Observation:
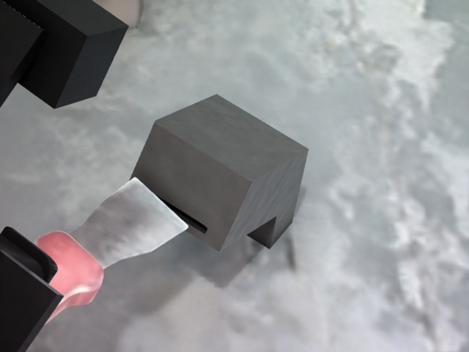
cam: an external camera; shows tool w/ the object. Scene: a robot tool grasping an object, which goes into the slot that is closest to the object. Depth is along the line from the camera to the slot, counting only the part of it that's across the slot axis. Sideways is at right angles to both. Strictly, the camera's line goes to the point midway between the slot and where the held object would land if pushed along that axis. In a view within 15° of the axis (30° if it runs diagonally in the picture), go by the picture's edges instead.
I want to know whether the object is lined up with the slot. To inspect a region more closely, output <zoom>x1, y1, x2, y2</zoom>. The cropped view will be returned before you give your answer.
<zoom>0, 70, 280, 350</zoom>
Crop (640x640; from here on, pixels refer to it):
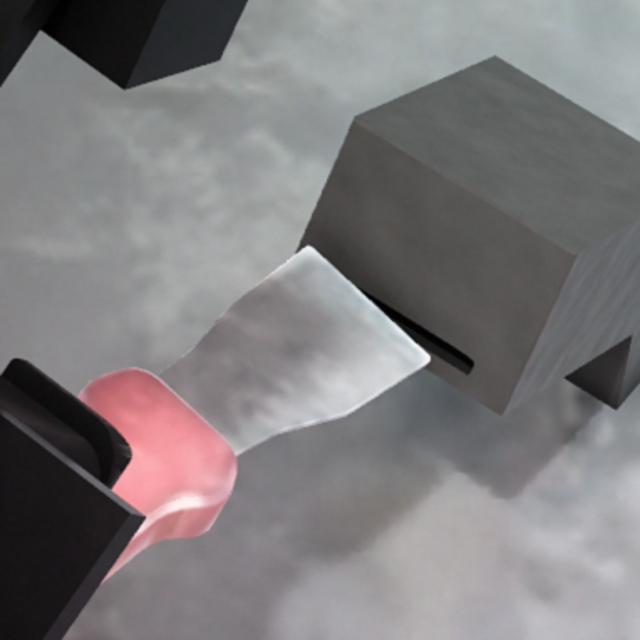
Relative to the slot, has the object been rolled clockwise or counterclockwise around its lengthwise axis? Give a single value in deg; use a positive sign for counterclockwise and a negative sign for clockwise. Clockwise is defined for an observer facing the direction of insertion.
-11
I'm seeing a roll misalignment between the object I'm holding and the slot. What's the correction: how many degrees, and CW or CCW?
11° CCW
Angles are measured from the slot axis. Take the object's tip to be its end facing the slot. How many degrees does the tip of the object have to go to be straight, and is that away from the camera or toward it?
9°, away from the camera
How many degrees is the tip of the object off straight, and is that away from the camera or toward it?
9°, toward the camera
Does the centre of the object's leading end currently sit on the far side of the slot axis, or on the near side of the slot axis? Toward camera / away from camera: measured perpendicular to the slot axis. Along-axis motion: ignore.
Near side
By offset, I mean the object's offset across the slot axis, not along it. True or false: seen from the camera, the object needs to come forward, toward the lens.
False
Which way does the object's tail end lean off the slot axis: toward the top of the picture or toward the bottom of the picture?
Down
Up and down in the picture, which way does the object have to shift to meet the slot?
Down
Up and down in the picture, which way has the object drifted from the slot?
Up
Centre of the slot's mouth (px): [398, 322]
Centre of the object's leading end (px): [370, 302]
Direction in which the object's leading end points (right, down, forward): [0.49, -0.35, 0.79]
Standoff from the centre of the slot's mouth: 14.1 mm
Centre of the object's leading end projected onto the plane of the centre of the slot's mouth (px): [407, 282]
